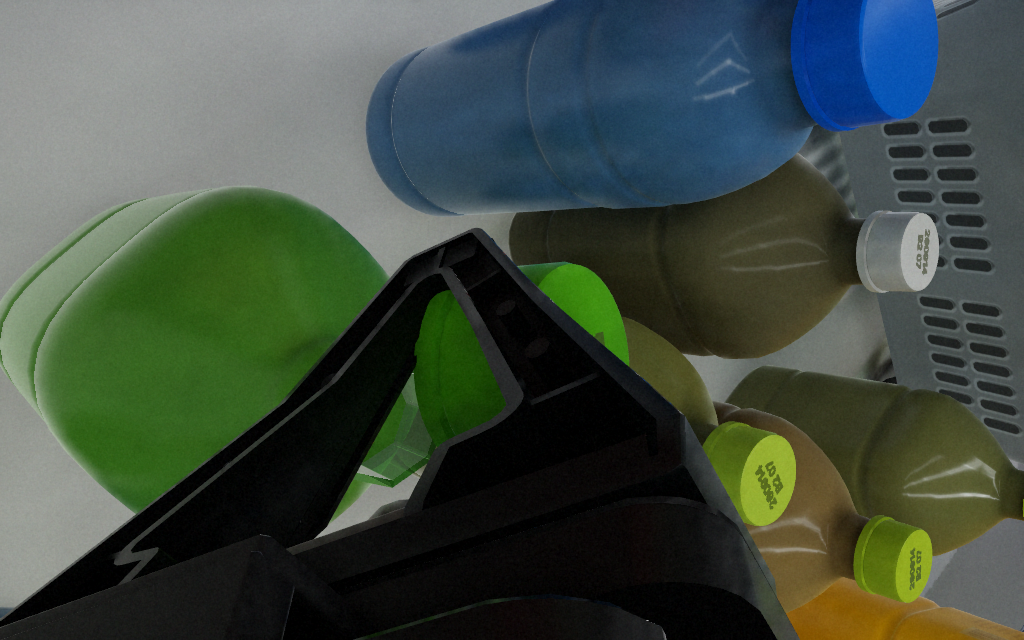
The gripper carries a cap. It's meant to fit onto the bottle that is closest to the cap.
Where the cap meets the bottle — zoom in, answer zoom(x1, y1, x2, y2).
zoom(130, 110, 640, 620)
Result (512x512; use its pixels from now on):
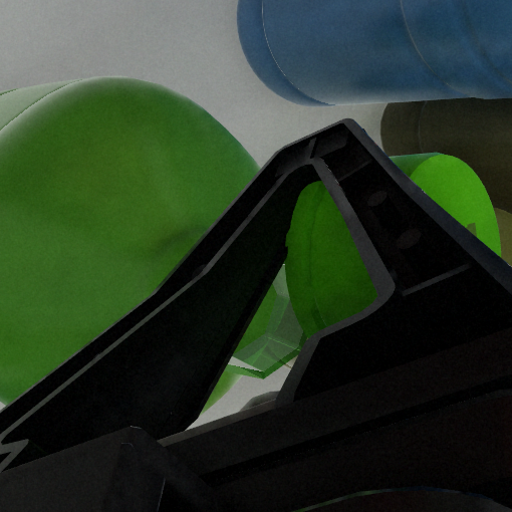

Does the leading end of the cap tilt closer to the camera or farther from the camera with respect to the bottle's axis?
closer

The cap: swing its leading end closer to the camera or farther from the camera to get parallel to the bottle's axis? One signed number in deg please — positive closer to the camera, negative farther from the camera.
-13

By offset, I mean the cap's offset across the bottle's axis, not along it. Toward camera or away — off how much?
7 mm toward the camera.

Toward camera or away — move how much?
7 mm away from the camera.

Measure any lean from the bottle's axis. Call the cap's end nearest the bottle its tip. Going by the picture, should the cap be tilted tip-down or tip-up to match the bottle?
tip-up

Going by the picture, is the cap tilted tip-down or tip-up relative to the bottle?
tip-down
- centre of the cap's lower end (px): (356, 259)
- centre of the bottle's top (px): (260, 314)
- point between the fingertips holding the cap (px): (372, 217)
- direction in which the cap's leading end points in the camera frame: [-0.80, 0.06, 0.60]
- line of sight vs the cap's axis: 51°
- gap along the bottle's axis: 34 mm
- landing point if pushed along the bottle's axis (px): (253, 237)
